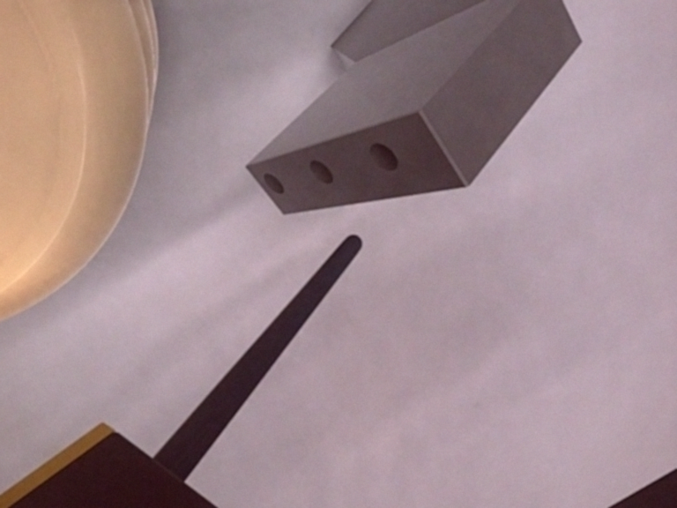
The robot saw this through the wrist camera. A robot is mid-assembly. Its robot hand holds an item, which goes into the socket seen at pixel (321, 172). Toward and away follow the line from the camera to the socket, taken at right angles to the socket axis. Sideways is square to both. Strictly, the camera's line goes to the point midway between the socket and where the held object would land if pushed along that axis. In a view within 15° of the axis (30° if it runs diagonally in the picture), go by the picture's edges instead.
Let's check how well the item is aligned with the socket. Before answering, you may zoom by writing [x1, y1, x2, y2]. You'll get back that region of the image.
[280, 120, 500, 340]
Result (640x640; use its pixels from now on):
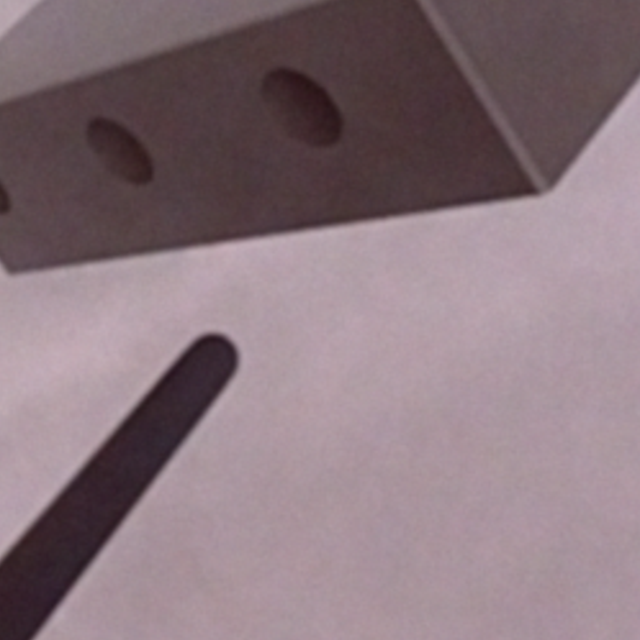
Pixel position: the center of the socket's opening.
[120, 151]
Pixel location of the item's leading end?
[226, 343]
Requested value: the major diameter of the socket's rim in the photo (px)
86
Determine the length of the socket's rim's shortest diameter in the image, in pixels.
43
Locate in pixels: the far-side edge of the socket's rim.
[107, 169]
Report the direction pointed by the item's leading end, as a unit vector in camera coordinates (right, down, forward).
[0.54, -0.65, 0.54]
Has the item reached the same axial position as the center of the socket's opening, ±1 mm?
yes
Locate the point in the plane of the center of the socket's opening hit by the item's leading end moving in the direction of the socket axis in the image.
[230, 338]
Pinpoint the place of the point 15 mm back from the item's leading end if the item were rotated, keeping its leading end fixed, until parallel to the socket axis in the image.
[113, 473]
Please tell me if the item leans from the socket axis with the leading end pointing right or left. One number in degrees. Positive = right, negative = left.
-1
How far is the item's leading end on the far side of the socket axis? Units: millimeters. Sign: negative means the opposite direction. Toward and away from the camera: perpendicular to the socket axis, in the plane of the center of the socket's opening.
10.0
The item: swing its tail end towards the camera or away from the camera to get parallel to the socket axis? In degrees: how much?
7° away
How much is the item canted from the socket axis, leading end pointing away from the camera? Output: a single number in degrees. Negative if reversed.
7
